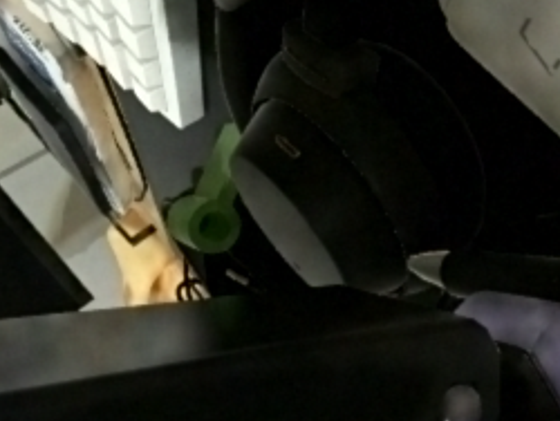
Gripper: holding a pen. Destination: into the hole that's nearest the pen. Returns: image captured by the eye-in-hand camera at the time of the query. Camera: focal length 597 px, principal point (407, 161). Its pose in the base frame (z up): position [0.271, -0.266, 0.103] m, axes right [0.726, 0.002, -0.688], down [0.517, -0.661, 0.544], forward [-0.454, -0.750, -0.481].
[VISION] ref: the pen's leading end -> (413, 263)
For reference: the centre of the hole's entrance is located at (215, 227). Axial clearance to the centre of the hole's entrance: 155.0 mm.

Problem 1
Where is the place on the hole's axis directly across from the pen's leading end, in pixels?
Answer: (408, 288)
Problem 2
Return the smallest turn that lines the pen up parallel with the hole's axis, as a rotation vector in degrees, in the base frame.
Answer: [1, -2, -2]
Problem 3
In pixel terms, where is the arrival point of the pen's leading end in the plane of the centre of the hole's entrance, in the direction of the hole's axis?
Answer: (218, 213)
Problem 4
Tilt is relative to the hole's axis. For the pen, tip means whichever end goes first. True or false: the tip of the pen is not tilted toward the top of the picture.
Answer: True
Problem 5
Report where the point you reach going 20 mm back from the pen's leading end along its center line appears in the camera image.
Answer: (465, 271)
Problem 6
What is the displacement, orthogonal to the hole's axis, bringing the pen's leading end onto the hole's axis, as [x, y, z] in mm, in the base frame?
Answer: [2.8, -3.6, 4.6]
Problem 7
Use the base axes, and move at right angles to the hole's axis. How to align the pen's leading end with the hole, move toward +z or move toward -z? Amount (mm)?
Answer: 4.6 mm +z
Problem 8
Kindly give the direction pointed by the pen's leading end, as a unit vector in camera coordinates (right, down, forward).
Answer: [-0.58, 0.04, 0.81]
